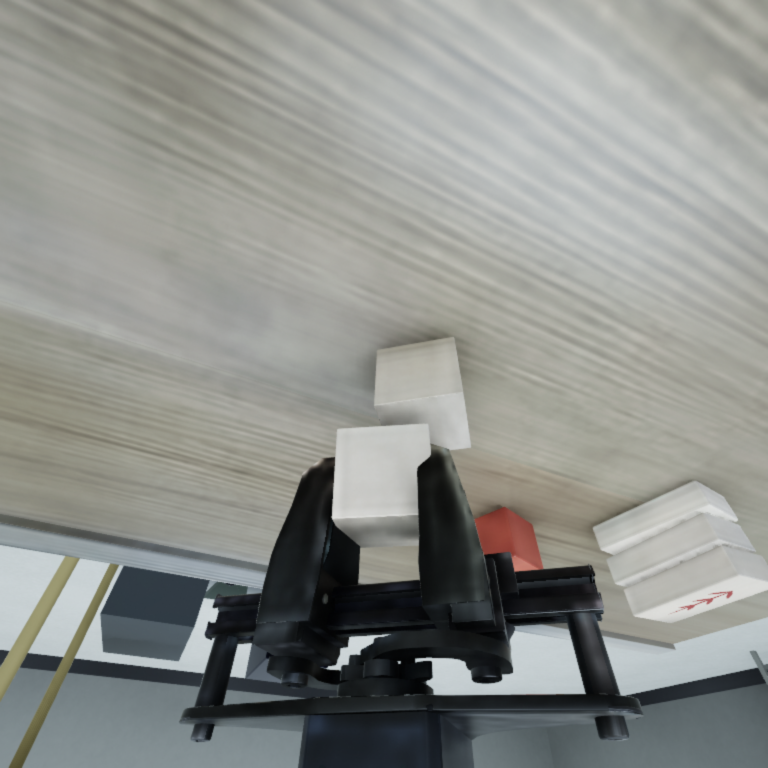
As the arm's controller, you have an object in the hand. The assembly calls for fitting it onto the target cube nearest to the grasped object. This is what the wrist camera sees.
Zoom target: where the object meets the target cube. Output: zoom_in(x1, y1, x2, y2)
zoom_in(250, 300, 540, 590)
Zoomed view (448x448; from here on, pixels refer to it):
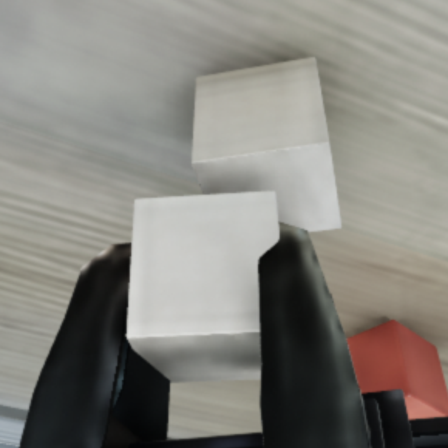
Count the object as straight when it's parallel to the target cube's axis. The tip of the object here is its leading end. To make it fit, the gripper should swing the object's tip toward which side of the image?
Right
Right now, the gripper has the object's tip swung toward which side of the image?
Left
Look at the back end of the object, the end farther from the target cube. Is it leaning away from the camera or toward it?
Away
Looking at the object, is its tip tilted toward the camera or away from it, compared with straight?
toward
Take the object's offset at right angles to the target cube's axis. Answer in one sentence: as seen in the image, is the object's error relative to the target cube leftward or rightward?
Its error is leftward.
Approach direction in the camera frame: [0.02, -0.69, 0.72]
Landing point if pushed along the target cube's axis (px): (210, 211)
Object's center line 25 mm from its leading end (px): (212, 342)
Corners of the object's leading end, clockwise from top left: (134, 198), (275, 189), (275, 253), (155, 259)
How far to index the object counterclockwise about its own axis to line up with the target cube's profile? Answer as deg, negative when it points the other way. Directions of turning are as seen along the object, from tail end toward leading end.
8
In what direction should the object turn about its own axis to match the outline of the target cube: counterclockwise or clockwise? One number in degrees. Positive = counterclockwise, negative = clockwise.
8
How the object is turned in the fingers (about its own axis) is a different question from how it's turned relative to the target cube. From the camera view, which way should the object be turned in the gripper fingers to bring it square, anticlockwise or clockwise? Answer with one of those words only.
anticlockwise
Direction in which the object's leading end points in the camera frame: [-0.02, -0.80, 0.60]
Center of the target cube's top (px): (270, 197)
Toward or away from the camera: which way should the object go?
Toward the camera
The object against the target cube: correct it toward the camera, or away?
toward the camera
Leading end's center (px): (210, 227)
